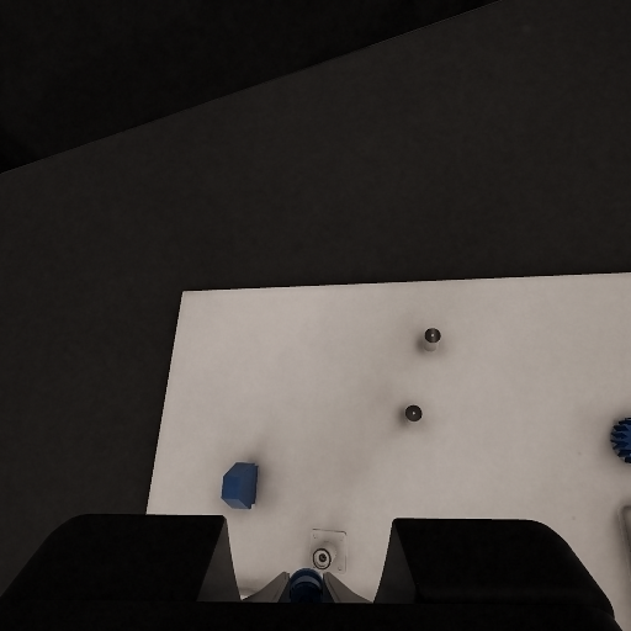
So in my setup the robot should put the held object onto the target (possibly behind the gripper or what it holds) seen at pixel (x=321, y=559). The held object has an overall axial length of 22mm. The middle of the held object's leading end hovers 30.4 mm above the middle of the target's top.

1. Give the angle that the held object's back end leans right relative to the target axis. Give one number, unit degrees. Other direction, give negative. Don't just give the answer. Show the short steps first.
Leading end at [306, 590]
10 mm back along its center line: [305, 599]
If it were straight, that would be at [299, 599]
The difference has a component of 6.0 px right
At about 2.81 px/mm, that's 6.0 / 2.81 = 2.1 mm
Its back end leans asin(2.1 / 10) = 12° that way, so its leading end points left
Final answer: 12
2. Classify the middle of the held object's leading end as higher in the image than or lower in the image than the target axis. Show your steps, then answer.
Leading end at [306, 590], target at [321, 559]
Gap along the axis ≈ 30.4 mm
Pushed straight on, it lands at [321, 568]
Its miss has a component of 9.5 px down in the image
Scale that way ≈ 2.6 px/mm
Offset = 9.5 / 2.6 = 3.7 mm
Final answer: lower
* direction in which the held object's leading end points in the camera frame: [-0.01, 0.34, 0.94]
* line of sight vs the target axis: 16°
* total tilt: 12°
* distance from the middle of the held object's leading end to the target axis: 3.7 mm
